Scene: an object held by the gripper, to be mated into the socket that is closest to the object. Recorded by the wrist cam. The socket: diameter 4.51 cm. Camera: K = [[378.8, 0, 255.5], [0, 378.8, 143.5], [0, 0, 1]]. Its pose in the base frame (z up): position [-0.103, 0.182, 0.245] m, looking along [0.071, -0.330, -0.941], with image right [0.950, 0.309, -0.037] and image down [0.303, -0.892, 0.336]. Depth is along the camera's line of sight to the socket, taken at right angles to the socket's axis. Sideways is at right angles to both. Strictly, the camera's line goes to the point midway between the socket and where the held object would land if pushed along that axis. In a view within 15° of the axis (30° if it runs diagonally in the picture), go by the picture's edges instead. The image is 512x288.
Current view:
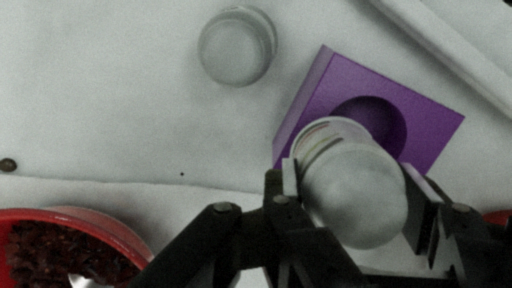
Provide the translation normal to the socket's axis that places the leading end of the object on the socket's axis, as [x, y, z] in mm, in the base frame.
[14.4, 12.6, 0.0]

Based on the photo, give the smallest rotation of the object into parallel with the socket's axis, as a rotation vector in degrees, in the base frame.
[6, 2, 0]

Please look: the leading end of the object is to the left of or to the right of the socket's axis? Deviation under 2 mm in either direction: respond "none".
Left

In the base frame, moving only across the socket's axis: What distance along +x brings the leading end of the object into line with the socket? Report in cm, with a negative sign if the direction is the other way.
1.4

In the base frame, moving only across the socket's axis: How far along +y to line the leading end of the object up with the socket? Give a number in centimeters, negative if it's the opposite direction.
1.3

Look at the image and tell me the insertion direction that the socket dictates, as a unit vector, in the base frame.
[0.00, 0.00, -1.00]

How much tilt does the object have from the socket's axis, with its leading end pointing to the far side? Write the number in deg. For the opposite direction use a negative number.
6

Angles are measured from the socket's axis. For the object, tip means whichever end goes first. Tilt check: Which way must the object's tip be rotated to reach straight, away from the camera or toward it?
The tip must be rotated 6° toward the camera.
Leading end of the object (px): [332, 158]
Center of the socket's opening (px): [363, 137]
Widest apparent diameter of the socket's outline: 88 px
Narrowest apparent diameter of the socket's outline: 79 px
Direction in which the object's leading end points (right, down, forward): [0.04, -0.22, 0.97]
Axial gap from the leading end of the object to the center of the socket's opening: 1.2 cm
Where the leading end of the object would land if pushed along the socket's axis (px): [329, 150]
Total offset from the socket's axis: 1.9 cm
